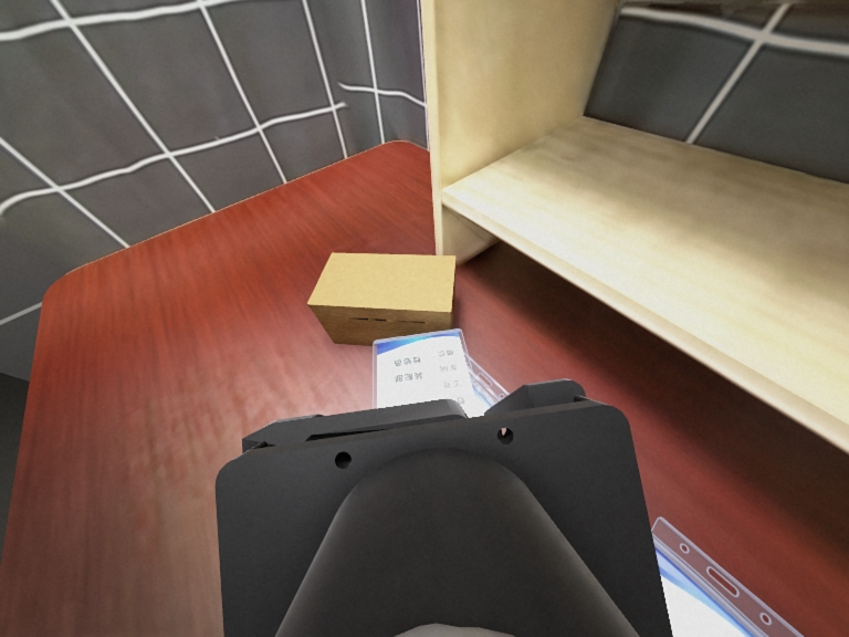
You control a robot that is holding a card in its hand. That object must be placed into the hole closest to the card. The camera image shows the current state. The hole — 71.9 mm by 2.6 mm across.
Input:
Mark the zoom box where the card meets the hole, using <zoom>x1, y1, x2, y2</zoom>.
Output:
<zoom>270, 290, 500, 520</zoom>
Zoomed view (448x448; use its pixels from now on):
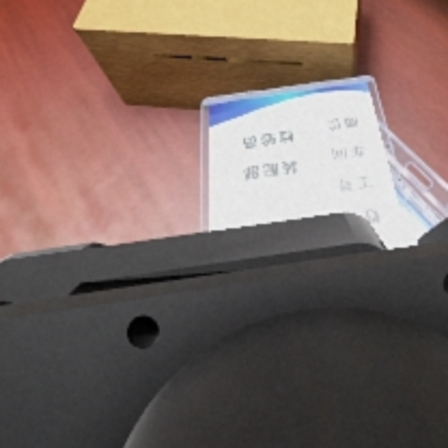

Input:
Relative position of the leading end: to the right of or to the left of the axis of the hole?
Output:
Right

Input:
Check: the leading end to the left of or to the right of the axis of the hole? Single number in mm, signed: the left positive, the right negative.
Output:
-23.6
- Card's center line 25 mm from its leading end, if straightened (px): [278, 142]
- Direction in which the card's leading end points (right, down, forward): [-0.12, -0.75, 0.66]

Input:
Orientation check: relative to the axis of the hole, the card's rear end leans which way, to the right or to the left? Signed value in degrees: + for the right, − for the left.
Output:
13

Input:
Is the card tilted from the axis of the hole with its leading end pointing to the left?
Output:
Yes
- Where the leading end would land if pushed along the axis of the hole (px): [291, 65]
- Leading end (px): [287, 86]
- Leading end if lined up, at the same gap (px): [230, 80]

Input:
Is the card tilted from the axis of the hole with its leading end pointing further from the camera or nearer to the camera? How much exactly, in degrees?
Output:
Further, 8°

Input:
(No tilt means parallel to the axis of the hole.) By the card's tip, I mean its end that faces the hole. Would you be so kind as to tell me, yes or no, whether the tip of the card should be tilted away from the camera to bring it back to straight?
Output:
No
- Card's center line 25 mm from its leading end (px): [294, 138]
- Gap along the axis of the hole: 10.4 mm
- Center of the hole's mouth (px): [234, 60]
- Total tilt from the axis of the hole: 15°
